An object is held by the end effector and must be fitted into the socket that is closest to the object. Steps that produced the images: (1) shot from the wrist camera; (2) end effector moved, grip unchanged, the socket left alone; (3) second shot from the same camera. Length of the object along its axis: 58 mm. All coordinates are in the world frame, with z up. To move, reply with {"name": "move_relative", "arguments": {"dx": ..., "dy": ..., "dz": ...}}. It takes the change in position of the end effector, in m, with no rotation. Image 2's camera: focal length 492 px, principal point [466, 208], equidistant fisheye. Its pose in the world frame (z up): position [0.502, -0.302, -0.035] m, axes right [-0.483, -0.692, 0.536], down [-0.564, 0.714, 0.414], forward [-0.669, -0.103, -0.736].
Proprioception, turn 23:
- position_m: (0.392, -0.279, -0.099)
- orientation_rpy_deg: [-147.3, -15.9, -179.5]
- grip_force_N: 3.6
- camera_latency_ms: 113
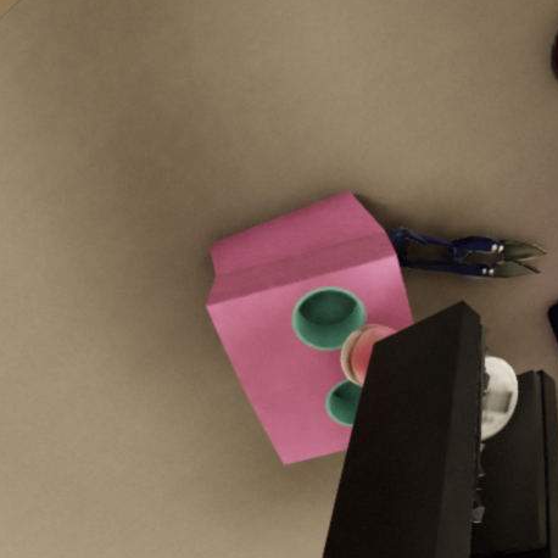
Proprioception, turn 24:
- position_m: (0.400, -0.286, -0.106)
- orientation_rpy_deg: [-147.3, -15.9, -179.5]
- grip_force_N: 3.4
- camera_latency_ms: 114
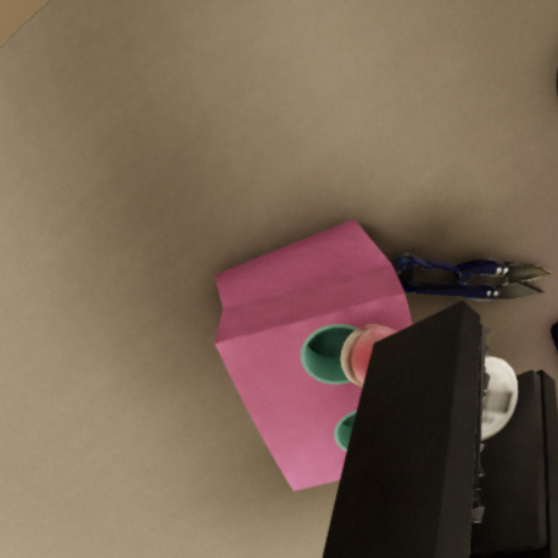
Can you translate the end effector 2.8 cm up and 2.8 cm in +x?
{"name": "move_relative", "arguments": {"dx": 0.028, "dy": 0.000, "dz": 0.028}}
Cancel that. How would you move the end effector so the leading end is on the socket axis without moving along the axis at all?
{"name": "move_relative", "arguments": {"dx": 0.002, "dy": 0.011, "dz": -0.002}}
